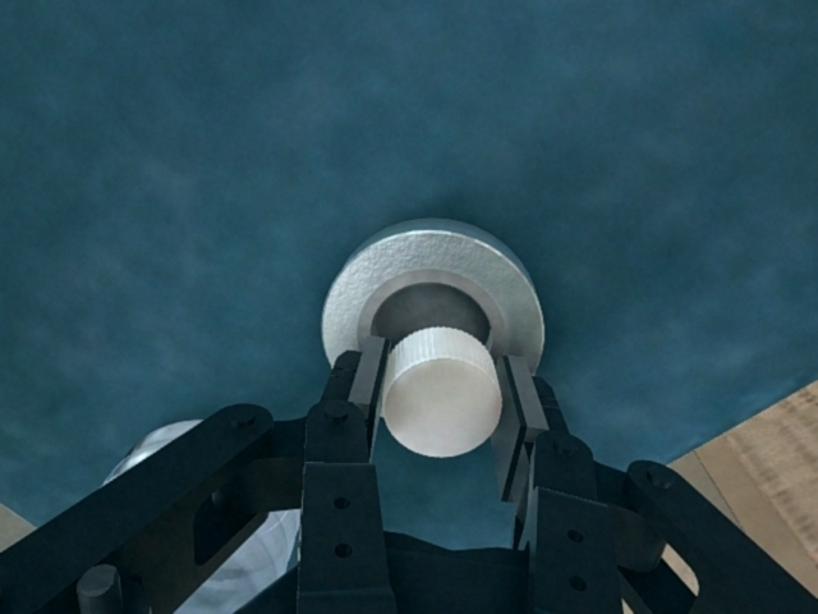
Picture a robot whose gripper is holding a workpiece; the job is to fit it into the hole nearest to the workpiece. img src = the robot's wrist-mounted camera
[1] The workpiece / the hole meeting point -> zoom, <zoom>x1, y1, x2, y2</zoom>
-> <zoom>300, 210, 610, 520</zoom>
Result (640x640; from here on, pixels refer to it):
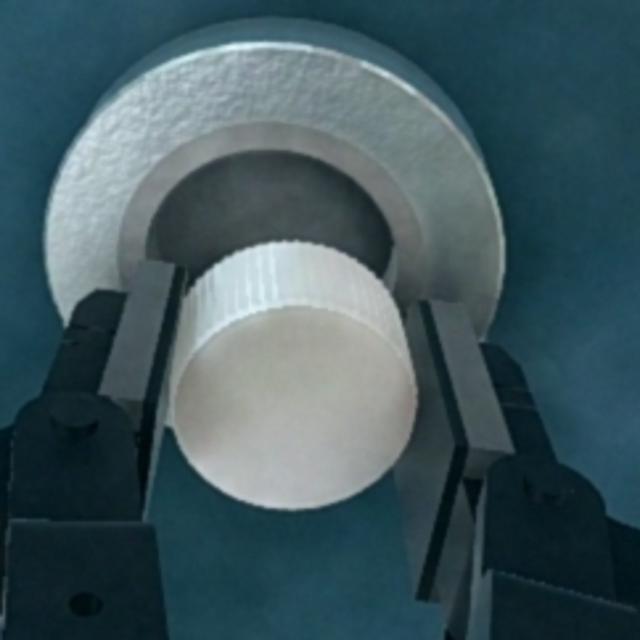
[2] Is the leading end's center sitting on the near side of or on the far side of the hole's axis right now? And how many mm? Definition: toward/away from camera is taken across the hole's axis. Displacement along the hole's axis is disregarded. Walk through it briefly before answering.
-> Leading end at [286, 344], hole at [269, 266]
Gap along the axis ≈ 6.0 mm
Pushed straight in, it lands at [288, 323]
Its miss has a component of 54.0 px to the far side
Scale that way ≈ 6.04 px/mm
Offset = 54.0 / 6.04 = 8.9 mm
Answer: Far side, 8.9 mm
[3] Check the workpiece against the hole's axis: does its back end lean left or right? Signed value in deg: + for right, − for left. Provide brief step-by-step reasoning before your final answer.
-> Leading end at [286, 344]
10 mm back along its center line: [290, 381]
If it were straight, that would be at [283, 383]
The difference has a component of 7.3 px right
At about 7.52 px/mm, that's 7.3 / 7.52 = 1.0 mm
Its back end leans asin(1.0 / 10) = 6° that way, so its leading end points left
Answer: +6
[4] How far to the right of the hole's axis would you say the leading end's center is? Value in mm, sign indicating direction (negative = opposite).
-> +3.7
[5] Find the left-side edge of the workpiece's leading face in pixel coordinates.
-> [171, 336]
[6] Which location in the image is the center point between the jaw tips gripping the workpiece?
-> [290, 362]
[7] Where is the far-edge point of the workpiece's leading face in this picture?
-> [276, 441]
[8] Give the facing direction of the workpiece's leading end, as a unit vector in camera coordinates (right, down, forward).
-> [0.00, -0.38, 0.93]
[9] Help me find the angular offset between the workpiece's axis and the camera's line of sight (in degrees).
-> 30°
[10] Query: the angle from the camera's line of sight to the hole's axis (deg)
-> 27°
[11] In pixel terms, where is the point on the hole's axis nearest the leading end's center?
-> [266, 286]
